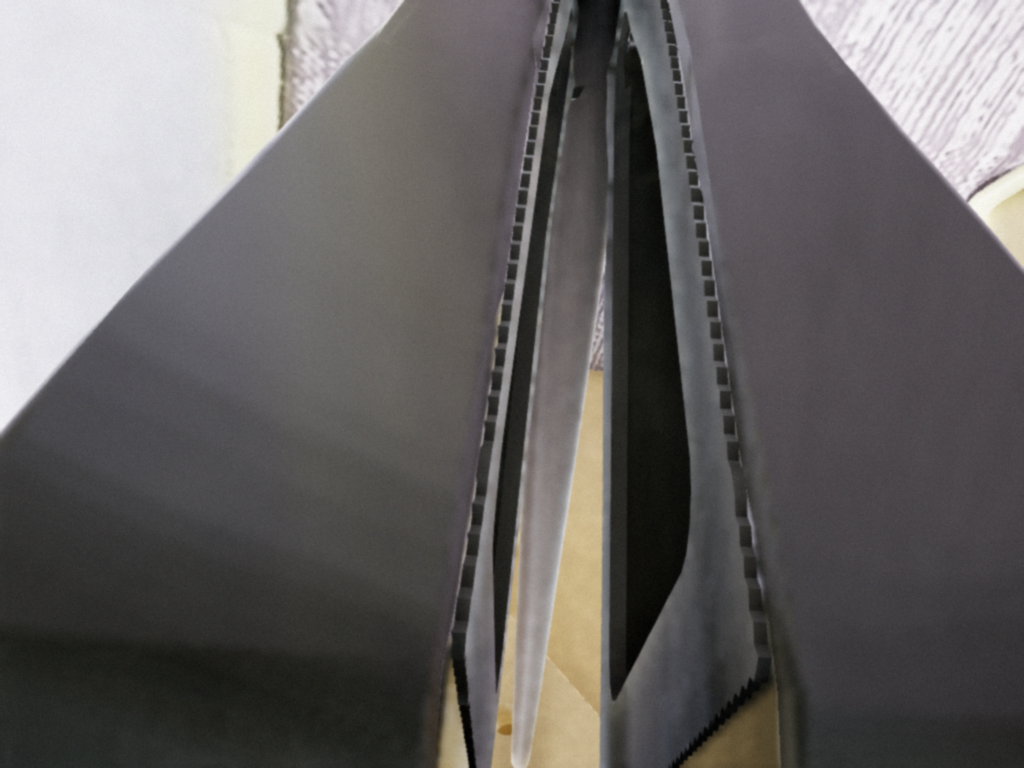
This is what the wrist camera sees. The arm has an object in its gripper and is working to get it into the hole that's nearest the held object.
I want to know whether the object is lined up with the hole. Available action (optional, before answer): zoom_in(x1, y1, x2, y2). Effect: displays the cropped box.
zoom_in(460, 668, 560, 768)
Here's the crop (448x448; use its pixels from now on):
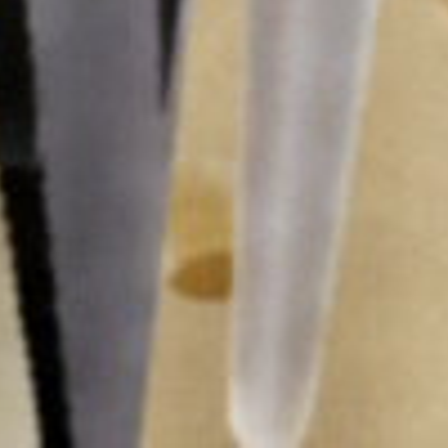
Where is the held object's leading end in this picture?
(269,420)
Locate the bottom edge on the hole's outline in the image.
(212,302)
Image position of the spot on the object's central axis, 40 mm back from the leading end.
(301,86)
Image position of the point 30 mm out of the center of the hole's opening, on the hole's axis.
(207,148)
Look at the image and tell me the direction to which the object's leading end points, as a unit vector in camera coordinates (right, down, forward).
[-0.03, 0.58, 0.81]
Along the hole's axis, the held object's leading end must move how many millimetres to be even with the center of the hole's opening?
Can't tell exactly from nearly end-on: about 0 to 27 mm. A look from the side would help.
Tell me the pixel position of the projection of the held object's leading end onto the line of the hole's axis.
(211,210)
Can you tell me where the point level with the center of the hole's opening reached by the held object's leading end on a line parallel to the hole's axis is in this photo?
(268,433)
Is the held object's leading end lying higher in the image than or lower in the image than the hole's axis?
Lower
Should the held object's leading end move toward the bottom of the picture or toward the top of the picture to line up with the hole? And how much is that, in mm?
Up, 9.3 mm
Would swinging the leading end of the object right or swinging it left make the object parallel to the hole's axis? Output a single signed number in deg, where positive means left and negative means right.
-2
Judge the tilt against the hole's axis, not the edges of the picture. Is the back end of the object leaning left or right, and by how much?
Right, 2°
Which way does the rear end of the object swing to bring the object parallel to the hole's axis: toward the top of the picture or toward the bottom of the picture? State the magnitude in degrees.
Down, 14 deg
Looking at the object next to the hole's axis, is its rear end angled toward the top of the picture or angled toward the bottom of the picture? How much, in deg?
Up, 14 deg
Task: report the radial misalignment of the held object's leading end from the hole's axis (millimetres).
9.6 mm
